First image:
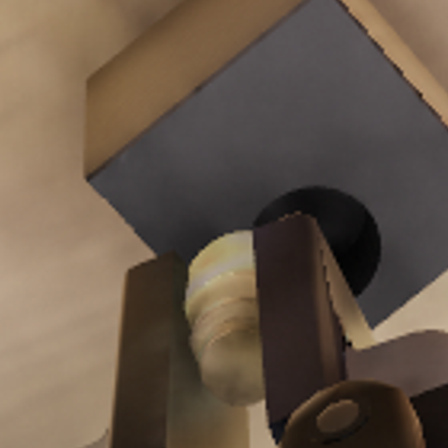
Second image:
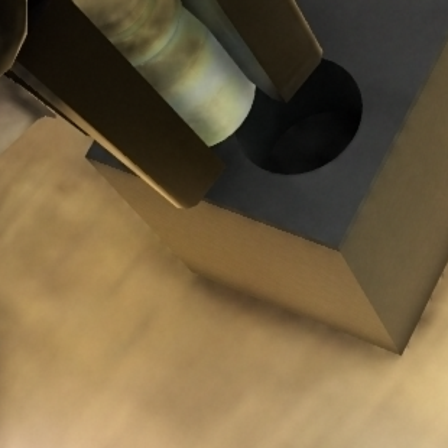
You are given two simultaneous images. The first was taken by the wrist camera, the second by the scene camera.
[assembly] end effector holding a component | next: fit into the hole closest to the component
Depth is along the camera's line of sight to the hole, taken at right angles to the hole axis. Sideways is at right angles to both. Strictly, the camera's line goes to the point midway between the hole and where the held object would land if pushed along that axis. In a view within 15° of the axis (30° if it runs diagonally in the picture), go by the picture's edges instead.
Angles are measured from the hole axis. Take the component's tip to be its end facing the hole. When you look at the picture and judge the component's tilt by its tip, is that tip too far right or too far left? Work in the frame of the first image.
The tip is too far right.
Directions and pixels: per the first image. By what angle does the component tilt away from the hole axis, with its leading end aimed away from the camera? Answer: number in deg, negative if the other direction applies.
2.3
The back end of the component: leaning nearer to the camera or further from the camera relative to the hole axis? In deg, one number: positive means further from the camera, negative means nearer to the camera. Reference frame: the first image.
-2.3
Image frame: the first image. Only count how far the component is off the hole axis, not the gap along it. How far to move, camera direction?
2.5 mm away from the camera.
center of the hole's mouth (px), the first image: (313, 251)
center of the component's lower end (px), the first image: (247, 284)
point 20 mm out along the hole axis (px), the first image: (334, 326)
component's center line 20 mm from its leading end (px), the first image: (242, 365)
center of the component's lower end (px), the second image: (204, 98)
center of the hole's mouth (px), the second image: (297, 114)
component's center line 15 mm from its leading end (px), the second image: (134, 22)
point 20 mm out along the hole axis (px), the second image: (242, 11)
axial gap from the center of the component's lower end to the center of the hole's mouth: 9.9 mm
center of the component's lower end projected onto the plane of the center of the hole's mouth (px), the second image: (234, 143)
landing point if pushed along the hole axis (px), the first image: (241, 248)
